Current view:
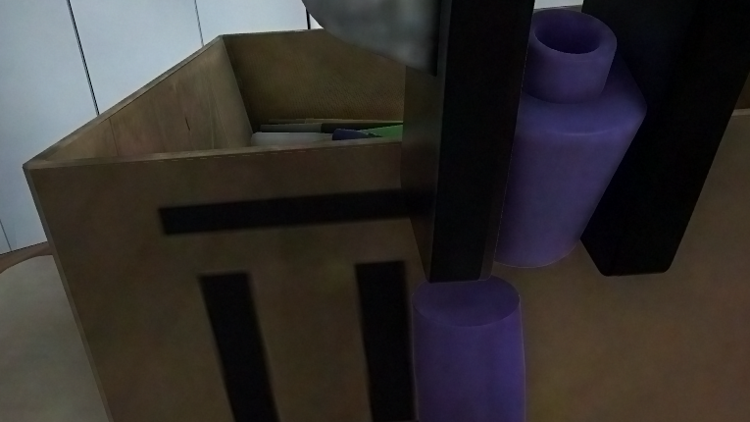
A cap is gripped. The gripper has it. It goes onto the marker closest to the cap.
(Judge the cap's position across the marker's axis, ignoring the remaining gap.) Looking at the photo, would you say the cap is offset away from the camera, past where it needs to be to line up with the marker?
No

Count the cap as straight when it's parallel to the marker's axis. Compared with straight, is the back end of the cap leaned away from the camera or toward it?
Toward the camera

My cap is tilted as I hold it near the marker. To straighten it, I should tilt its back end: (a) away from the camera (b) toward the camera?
a

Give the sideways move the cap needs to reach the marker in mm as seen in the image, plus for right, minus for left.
-6.5 mm

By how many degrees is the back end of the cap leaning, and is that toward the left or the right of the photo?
10°, toward the right.

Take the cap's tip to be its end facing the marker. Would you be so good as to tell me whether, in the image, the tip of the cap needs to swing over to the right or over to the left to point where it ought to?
It needs to swing 10° over to the right.
